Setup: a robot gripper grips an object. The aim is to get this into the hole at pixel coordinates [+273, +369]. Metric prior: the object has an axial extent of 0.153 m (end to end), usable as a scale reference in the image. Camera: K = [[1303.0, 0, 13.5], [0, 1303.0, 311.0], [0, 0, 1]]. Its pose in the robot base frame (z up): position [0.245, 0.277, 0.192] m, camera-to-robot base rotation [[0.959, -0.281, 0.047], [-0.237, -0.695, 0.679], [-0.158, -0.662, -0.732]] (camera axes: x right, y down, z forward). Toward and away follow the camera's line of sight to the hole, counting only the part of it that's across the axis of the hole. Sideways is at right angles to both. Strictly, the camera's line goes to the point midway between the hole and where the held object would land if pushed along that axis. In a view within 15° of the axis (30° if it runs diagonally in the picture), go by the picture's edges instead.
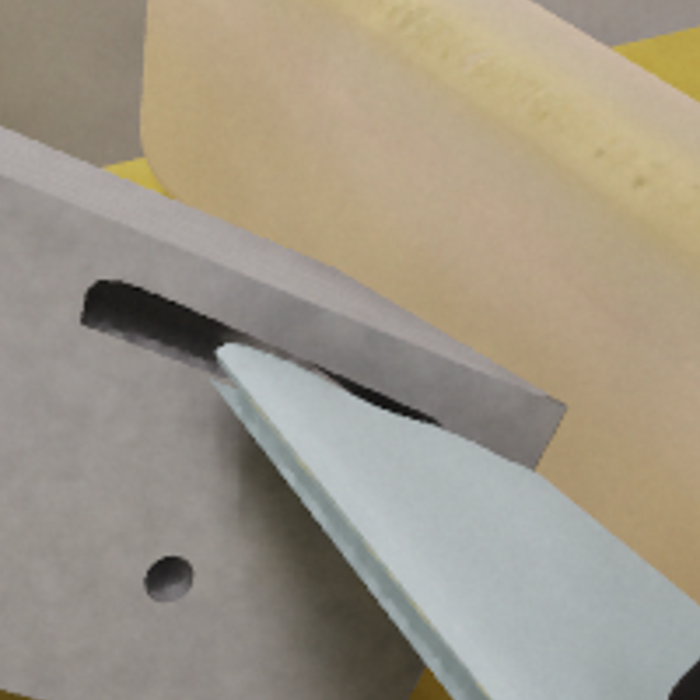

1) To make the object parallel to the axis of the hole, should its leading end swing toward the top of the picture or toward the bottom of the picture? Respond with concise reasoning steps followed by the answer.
Leading end at [388, 421]
30 mm back along its center line: [556, 585]
If it were straight, that would be at [570, 562]
The difference has a component of 26.8 px toward the bottom of the picture
At about 12.7 px/mm, that's 26.8 / 12.7 = 2.1 mm
Its rear end leans asin(2.1 / 30) = 4° that way, so its leading end points toward the top of the picture
=> down
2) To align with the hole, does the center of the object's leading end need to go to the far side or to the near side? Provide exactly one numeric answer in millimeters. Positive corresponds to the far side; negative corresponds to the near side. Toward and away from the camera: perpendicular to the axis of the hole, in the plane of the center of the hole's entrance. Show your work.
Leading end at [388, 421], hole at [273, 369]
Gap along the axis ≈ 5.2 mm
Pushed straight in, it lands at [364, 402]
Its miss has a component of 90.6 px to the far side
Scale that way ≈ 8.36 px/mm
Offset = 90.6 / 8.36 = 10.8 mm
=> -10.8
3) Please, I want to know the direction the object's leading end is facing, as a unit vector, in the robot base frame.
[-0.03, 0.91, -0.41]
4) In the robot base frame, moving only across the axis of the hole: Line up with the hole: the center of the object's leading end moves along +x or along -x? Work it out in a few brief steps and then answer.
Move toward the bottom of the picture ≈ 3.1 mm, along [-0.81, -0.32, -0.49]
Move to the far side ≈ -10.8 mm, along [0.58, -0.33, -0.74]
x: 3.1 × -0.81 + -10.8 × 0.58 = -8.8 mm
=> -x
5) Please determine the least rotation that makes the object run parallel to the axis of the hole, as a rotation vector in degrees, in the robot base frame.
[-3, 1, 3]
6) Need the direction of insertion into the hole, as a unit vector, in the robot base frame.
[-0.08, 0.89, -0.45]
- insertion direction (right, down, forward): [-0.21, -0.29, 0.93]
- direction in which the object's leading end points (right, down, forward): [-0.18, -0.36, 0.92]
